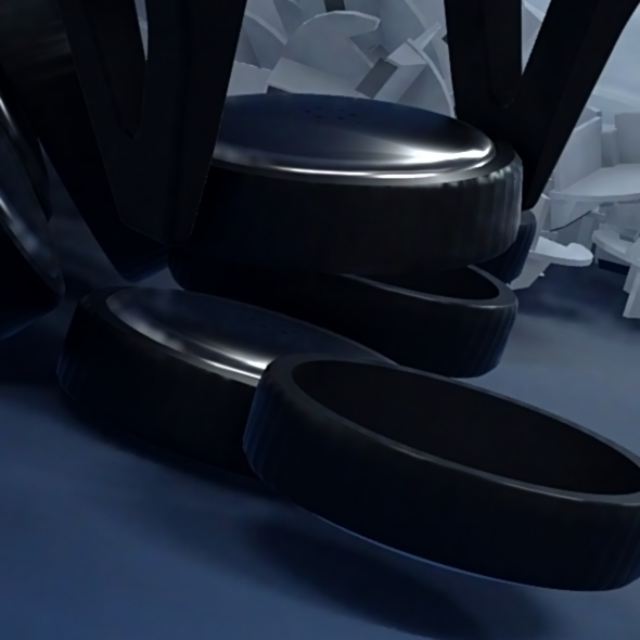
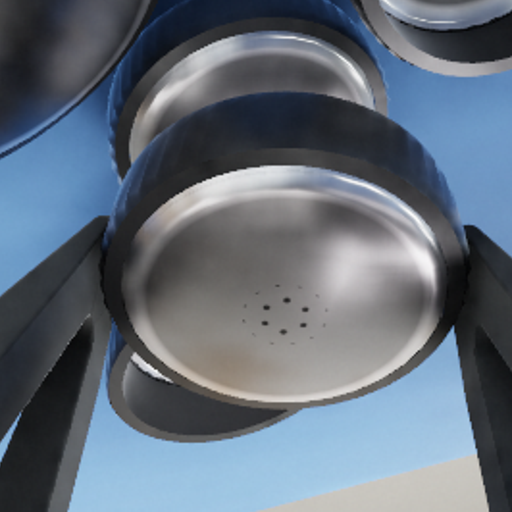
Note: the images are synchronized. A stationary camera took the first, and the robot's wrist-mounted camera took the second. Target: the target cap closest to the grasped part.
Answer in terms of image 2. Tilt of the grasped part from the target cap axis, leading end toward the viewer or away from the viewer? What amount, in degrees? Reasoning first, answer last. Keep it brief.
Leading end at (285, 231)
10 mm back along its center line: (285, 279)
If it were straight, that would be at (300, 281)
The difference has a component of 4.4 px toward the viewer
At about 4.16 px/mm, that's 4.4 / 4.16 = 1.1 mm
Its rear end leans asin(1.1 / 10) = 6° that way, so its leading end points away from the viewer
=> 6 degrees away
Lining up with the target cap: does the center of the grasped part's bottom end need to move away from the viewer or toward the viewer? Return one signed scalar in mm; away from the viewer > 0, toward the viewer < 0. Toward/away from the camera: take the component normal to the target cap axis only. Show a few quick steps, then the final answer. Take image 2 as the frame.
Image 2: leading end at (285, 231), target cap at (261, 150)
Image 1: leading end at (322, 222), target cap at (273, 325)
Let g be the gap along the axis, d the offset away from image 2's camera, and s the offset to the right in image 2
s ≈ -0.2 mm
In image 2 it looks 13.9 mm out along the axis: 0.68 g + 0.74 d = 13.9
In image 1 it looks 16.4 mm out along the axis: 0.98 g - 0.12 d + 0.14 s = 16.4
Solving: g = 17.1 mm, d = 3.0 mm
=> -3.0
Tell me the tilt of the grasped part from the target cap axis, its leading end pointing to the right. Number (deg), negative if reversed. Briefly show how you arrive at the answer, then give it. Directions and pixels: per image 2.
Leading end at (285, 231)
10 mm back along its center line: (285, 279)
If it were straight, that would be at (300, 281)
The difference has a component of 14.1 px to the left
At about 6.48 px/mm, that's 14.1 / 6.48 = 2.2 mm
Its rear end leans asin(2.2 / 10) = 13° that way, so its leading end points to the right
=> 13
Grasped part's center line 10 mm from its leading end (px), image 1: (326, 156)
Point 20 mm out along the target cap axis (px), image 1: (313, 197)
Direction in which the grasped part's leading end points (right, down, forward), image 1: [-0.09, 0.96, 0.28]
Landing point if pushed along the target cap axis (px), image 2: (264, 162)
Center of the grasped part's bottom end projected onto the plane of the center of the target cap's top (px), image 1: (287, 332)
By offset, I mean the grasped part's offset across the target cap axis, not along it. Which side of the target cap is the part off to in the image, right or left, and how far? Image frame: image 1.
Right, 2.3 mm
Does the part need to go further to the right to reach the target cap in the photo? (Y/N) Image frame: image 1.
N
